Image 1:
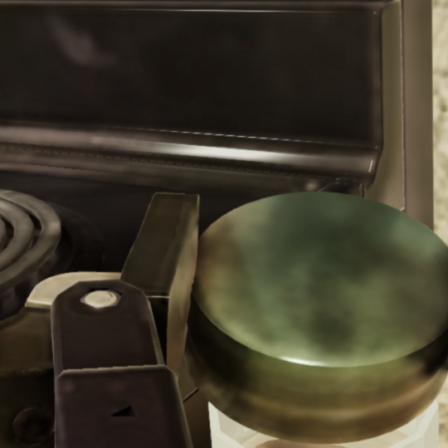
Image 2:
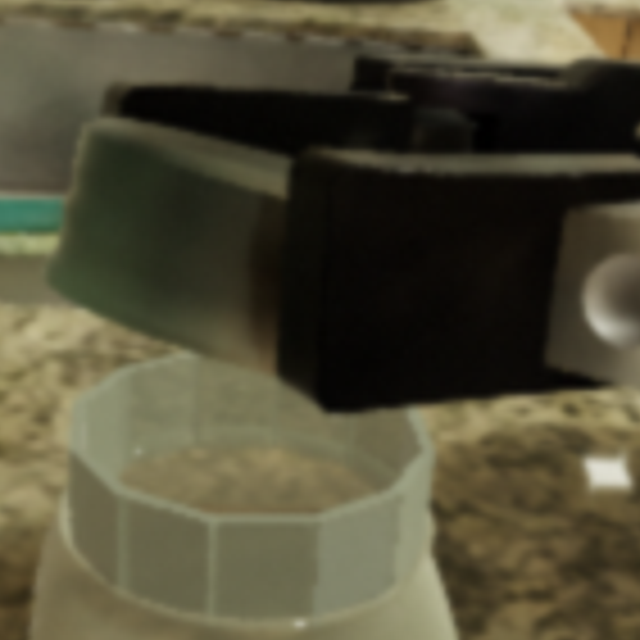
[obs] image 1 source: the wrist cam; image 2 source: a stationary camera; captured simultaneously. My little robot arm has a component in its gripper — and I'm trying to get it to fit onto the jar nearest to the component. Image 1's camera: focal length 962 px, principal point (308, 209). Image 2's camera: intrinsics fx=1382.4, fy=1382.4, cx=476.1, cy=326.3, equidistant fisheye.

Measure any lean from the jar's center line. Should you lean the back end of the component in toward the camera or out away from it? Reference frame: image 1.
away
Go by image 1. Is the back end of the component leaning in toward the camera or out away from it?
toward
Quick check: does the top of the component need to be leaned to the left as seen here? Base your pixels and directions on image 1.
Yes.
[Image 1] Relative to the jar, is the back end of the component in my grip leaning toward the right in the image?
Yes
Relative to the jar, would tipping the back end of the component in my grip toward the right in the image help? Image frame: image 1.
No
